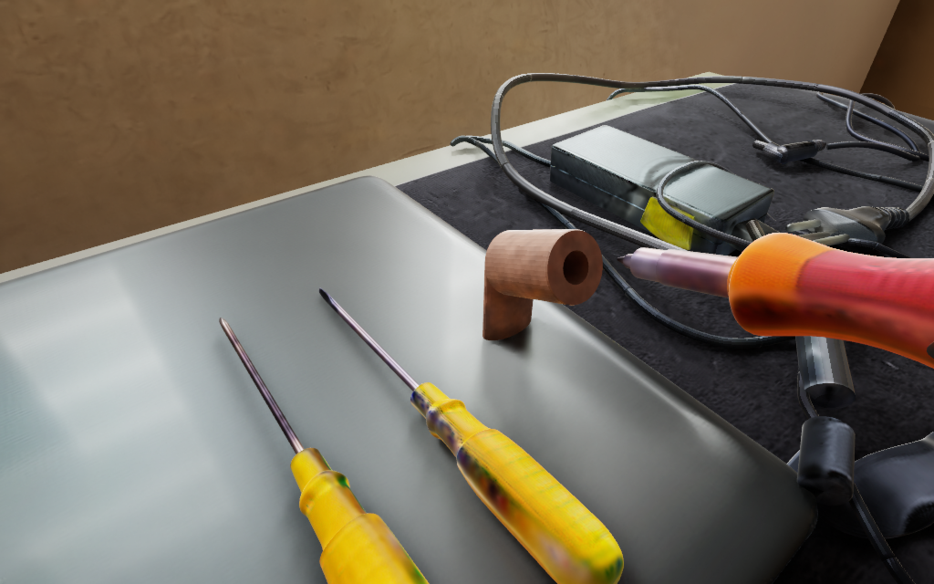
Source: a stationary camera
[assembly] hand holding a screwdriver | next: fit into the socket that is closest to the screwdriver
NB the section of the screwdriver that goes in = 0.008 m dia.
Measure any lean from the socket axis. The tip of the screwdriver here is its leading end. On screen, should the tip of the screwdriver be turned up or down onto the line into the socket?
down
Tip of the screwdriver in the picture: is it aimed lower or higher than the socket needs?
higher
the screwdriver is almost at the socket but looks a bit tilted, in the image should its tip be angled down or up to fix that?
its tip should be angled down.
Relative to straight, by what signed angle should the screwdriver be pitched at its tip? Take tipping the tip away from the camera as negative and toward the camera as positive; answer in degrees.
+6°
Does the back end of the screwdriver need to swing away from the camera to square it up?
Yes
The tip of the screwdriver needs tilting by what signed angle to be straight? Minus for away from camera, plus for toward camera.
+6°
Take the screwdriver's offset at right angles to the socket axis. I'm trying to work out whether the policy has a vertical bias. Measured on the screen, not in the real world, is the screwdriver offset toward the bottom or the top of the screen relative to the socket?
Top
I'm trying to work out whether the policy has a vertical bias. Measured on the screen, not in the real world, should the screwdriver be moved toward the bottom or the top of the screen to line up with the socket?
Bottom
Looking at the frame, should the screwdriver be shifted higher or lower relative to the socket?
Lower
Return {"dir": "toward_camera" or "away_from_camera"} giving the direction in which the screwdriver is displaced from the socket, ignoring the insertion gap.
{"dir": "toward_camera"}
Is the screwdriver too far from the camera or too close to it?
Too close to the camera, by 2.0 mm.
